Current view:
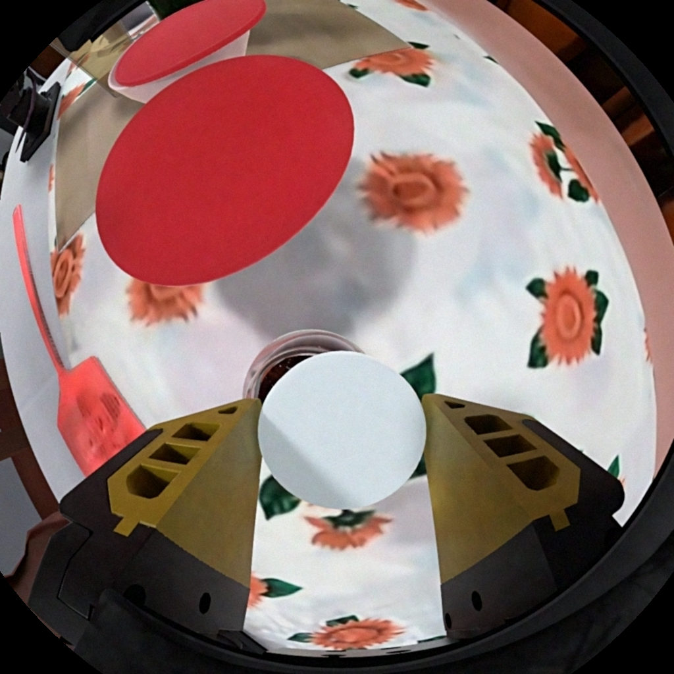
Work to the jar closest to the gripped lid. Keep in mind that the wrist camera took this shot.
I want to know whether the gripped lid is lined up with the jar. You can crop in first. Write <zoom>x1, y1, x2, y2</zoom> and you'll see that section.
<zoom>200, 270, 500, 570</zoom>
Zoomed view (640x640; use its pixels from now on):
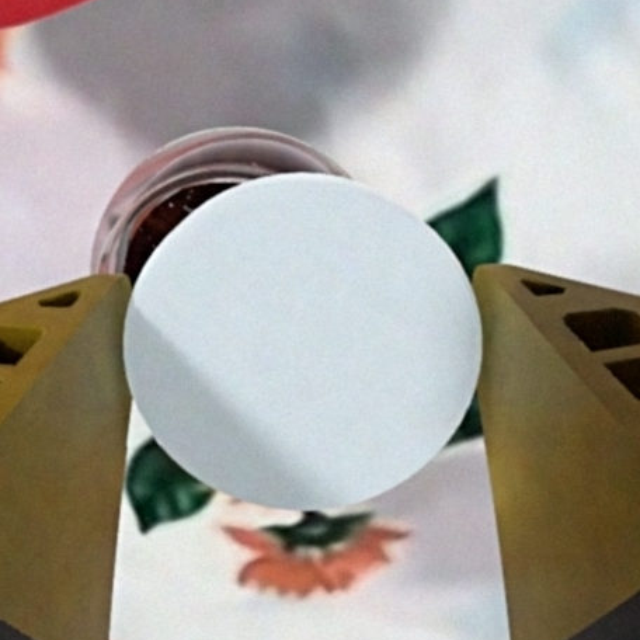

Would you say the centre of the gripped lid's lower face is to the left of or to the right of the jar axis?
Right

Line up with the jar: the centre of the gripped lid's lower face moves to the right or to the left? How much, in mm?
Left, 14.6 mm

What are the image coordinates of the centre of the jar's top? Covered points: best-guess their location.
(224, 308)

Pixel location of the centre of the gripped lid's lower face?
(302, 340)

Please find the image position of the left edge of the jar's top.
(93, 274)

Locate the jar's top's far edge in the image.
(200, 427)

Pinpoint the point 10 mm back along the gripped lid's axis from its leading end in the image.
(303, 361)

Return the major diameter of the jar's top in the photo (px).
275 px

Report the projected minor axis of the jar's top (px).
257 px

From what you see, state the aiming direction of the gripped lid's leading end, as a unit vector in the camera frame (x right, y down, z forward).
[0.01, -0.01, 1.00]

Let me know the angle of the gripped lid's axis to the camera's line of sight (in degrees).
19°

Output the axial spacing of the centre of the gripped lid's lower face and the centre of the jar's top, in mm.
9.7 mm

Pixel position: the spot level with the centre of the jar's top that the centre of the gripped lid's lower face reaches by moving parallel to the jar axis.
(302, 322)
